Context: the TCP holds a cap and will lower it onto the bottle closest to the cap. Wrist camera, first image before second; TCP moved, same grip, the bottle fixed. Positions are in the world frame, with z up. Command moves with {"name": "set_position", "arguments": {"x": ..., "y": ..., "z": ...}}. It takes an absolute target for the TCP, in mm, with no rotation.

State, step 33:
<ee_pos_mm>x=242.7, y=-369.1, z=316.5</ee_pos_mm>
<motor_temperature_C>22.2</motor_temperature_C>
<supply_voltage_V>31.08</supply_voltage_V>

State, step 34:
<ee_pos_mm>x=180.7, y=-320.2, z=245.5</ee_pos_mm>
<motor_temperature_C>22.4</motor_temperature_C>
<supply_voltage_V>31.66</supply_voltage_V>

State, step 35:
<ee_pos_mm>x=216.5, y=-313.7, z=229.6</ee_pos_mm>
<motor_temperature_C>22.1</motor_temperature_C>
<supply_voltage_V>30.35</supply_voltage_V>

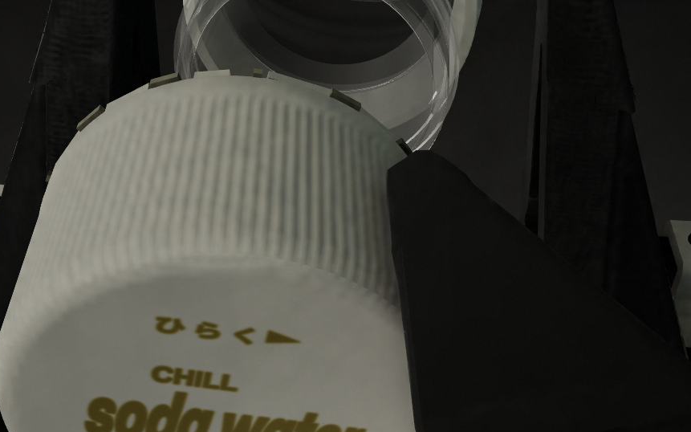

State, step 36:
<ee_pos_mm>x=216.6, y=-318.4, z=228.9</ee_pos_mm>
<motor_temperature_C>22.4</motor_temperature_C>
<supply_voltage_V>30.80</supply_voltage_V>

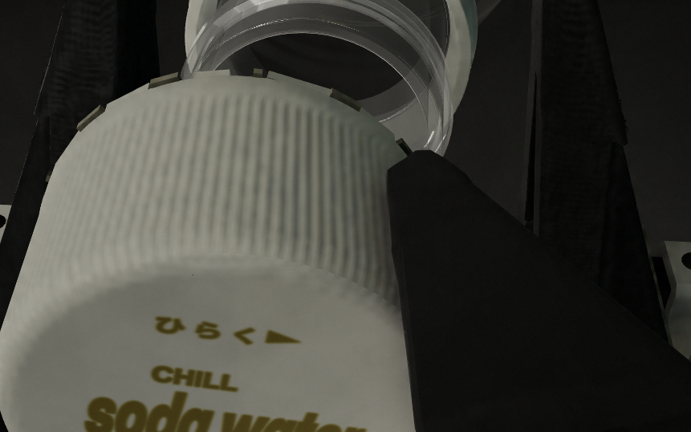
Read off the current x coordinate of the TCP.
216.6
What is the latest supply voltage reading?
30.80 V
